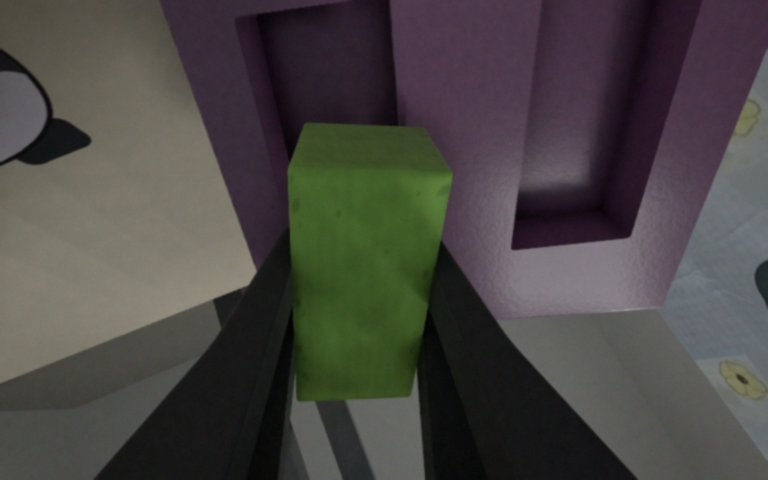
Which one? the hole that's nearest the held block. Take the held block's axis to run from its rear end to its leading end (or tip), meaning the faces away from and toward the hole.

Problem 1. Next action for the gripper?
Swing the held block's rear end 4° to the left, pivoting on its leading end. Turn it 10° anticlockwise, as seen from its rear end. Move the held block 9 mm to the left and 18 mm nearer to the camera. Then push it straight in.
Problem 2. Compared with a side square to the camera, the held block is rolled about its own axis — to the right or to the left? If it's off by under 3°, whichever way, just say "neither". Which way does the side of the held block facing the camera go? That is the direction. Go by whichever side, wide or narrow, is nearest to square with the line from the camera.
right
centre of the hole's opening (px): (334, 158)
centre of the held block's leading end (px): (357, 238)
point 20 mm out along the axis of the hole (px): (324, 193)
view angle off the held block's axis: 32°
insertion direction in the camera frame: [-0.01, -0.54, 0.84]
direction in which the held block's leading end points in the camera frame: [-0.08, -0.53, 0.84]
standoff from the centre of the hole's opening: 7 mm
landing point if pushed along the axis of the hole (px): (358, 224)
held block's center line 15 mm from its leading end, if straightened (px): (353, 273)
